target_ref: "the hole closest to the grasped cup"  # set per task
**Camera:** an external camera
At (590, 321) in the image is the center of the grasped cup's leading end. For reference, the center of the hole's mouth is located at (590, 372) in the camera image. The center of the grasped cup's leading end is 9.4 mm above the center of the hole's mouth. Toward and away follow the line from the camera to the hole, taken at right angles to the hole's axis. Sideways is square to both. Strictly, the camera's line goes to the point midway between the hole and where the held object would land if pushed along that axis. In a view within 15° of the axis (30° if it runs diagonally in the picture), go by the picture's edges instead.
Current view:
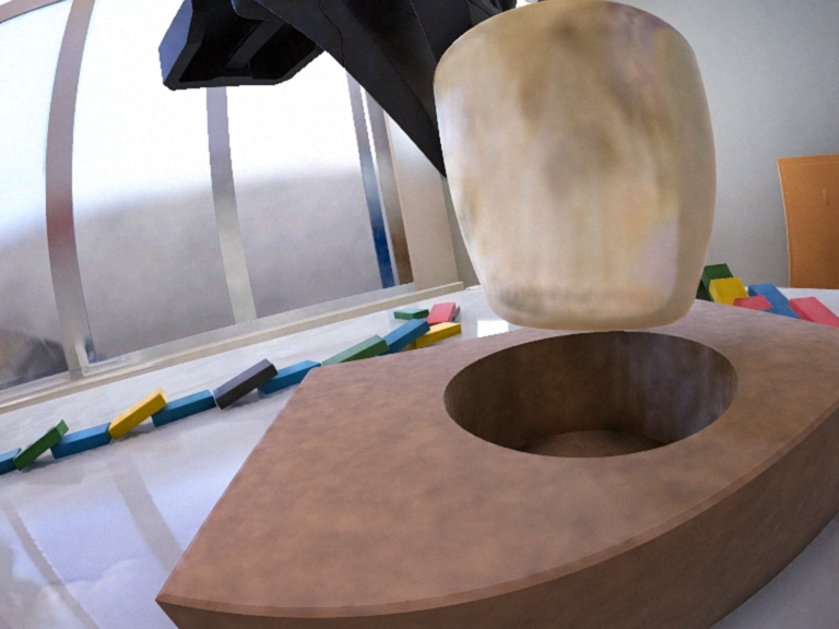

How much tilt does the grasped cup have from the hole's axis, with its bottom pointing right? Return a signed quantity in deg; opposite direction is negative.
-5
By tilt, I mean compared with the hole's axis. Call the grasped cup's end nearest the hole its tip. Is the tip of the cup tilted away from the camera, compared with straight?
No
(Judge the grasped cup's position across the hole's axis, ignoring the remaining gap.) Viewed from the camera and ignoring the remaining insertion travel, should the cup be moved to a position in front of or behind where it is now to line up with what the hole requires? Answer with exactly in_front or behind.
in_front
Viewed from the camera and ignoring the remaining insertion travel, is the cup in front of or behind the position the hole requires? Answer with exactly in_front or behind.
behind
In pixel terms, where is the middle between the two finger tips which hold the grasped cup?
(474, 173)
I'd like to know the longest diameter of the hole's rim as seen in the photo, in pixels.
295 px
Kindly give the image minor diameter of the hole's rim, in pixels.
124 px
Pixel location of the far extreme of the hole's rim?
(588, 332)
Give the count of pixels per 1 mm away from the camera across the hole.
1.9
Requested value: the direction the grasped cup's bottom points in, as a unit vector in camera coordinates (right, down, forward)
[0.04, 1.00, 0.08]
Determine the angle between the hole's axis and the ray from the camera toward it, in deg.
68°
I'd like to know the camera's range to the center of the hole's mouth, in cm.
7.4 cm
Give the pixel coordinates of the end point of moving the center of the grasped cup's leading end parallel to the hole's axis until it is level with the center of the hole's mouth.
(593, 366)
